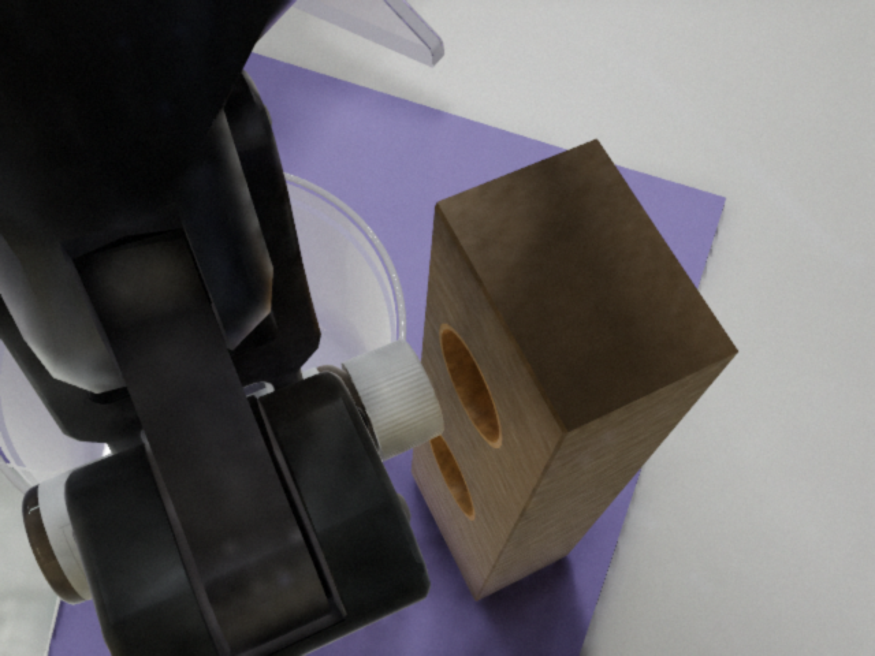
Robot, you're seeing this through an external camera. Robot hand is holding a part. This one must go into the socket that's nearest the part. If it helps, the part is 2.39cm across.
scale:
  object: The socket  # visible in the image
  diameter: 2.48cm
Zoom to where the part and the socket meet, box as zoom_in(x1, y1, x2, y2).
zoom_in(340, 250, 560, 470)
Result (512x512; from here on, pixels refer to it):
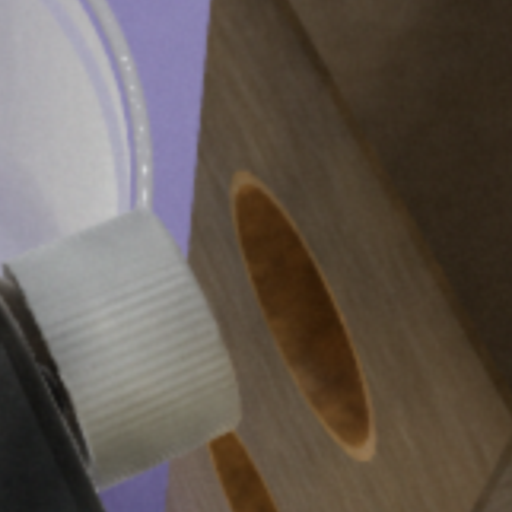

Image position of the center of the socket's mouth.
[300, 316]

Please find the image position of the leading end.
[193, 314]

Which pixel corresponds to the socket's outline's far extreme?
[271, 327]

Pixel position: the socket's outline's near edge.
[333, 302]

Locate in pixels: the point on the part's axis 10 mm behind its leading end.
[88, 360]

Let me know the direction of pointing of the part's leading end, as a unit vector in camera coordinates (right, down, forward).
[0.90, -0.38, 0.19]

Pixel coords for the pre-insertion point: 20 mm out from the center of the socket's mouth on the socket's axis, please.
[89, 410]

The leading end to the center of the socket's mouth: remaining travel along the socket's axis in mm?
7.8 mm

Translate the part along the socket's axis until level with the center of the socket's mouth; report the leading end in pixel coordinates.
[273, 279]

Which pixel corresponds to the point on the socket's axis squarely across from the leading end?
[219, 352]

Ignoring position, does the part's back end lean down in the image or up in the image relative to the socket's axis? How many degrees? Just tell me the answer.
Up, 0.4 degrees

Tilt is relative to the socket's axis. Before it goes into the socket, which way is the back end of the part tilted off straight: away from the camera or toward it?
The back end is tilted 2.1° away from the camera.

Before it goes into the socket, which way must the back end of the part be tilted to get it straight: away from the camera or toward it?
The back end must be tilted 2.1° toward the camera.

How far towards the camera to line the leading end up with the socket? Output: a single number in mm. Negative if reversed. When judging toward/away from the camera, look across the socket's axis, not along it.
+3.8

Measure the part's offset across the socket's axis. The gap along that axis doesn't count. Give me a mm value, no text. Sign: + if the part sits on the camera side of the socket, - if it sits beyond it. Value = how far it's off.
-3.8

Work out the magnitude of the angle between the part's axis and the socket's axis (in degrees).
2.1 degrees
